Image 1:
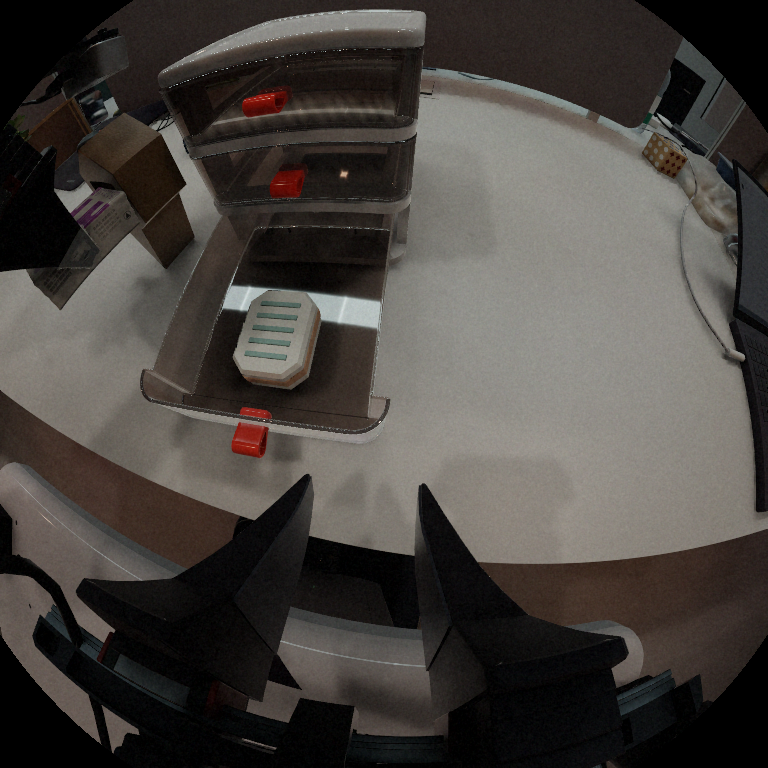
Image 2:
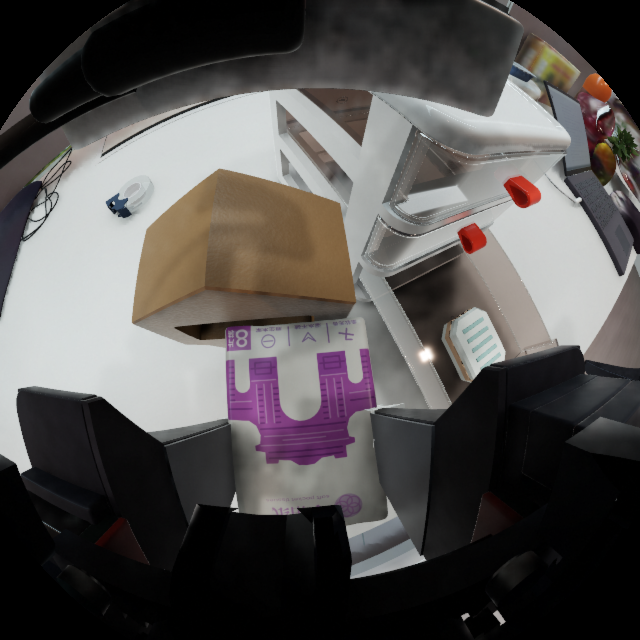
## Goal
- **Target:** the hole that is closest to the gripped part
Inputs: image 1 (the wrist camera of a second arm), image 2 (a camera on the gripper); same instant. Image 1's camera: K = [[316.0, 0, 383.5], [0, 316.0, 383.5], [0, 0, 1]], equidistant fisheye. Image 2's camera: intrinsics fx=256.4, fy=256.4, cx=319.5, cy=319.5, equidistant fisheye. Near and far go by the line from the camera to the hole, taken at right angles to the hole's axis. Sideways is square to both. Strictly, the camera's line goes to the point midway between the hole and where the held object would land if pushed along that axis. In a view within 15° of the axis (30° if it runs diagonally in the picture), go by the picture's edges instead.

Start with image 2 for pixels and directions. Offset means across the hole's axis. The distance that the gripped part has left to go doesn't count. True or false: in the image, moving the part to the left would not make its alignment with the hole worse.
True
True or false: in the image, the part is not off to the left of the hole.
True
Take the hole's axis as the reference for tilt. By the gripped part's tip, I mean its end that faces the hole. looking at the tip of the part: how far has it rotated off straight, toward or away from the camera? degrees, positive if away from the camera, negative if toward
+5.6°
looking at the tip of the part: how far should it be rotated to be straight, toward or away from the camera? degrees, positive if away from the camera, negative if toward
-5.6°
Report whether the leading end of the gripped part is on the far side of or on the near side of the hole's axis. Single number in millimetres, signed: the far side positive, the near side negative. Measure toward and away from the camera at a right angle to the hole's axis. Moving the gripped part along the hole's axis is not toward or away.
1
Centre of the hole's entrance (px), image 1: x=108, y=195
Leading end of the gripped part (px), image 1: x=118, y=202
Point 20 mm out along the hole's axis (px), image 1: x=89, y=216
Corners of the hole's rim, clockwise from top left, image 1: x=88, y=180, x=111, y=183, x=132, y=213, x=106, y=205
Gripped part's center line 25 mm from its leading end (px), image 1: x=91, y=227
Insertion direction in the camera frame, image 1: [0.48, -0.83, 0.29]
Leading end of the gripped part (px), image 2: x=295, y=331
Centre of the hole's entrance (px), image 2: x=247, y=329
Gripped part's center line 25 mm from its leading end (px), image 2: x=300, y=392
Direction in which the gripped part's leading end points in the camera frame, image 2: [-0.10, -0.94, 0.33]
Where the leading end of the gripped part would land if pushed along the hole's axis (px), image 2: x=295, y=327
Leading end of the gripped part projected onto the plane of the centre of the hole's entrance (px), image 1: x=120, y=201
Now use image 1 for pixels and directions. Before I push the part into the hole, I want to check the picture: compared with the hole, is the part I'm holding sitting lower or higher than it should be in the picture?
lower
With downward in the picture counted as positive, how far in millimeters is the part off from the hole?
+10 mm
